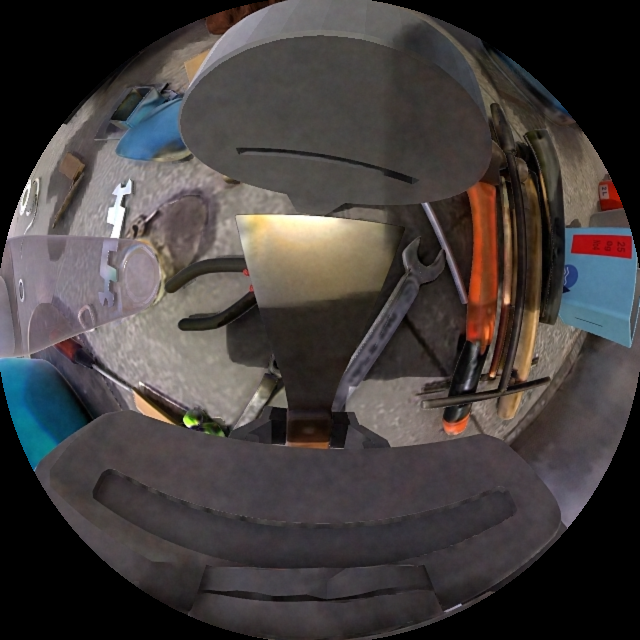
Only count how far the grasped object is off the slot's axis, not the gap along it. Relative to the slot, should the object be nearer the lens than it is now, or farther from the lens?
Nearer

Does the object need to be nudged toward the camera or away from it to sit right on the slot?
Toward it

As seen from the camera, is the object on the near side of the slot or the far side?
far

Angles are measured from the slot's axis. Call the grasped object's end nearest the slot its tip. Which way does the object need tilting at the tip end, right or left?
Right

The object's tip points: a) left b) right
a

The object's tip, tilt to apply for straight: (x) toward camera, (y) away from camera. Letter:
y

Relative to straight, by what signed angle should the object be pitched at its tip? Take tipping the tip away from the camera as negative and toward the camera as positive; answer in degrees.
-13°

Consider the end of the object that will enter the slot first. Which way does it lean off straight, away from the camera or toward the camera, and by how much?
Toward the camera, 13°
